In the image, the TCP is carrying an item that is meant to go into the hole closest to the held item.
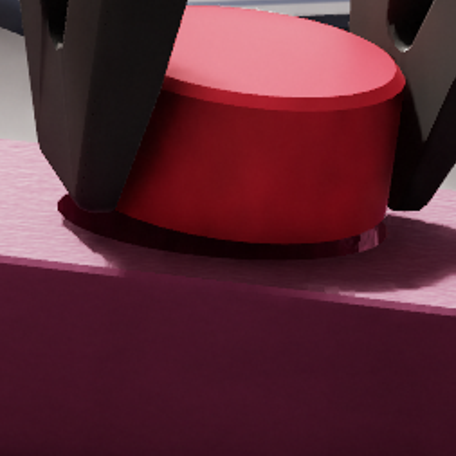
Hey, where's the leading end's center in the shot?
[231, 189]
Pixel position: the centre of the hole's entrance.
[222, 217]
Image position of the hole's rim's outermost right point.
[388, 231]
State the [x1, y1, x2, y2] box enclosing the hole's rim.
[57, 178, 388, 259]
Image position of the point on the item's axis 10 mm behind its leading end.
[244, 90]
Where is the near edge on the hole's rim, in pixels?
[219, 257]
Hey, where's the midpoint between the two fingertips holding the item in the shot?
[231, 184]
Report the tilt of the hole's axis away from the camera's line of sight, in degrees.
77°
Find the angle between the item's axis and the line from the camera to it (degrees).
72°
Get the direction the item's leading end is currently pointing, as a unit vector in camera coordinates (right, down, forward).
[-0.13, 0.93, 0.34]
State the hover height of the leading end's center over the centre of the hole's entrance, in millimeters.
3 mm
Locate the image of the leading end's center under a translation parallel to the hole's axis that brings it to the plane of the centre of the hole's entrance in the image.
[228, 222]
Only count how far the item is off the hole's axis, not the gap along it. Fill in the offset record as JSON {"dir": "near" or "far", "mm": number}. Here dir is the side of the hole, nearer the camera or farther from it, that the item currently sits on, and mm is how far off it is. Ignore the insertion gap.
{"dir": "near", "mm": 2}
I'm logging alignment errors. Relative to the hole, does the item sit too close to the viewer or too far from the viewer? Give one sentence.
It sits too close to the viewer.
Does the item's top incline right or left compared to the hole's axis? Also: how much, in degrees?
Right, 3°
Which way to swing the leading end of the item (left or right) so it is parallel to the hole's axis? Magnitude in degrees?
Right, 3°
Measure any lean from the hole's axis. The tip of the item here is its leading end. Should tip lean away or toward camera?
toward
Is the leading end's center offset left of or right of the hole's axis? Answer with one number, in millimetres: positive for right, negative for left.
1
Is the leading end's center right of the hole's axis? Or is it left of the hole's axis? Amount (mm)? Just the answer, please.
Right, 1 mm
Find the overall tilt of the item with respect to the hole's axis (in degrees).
6°
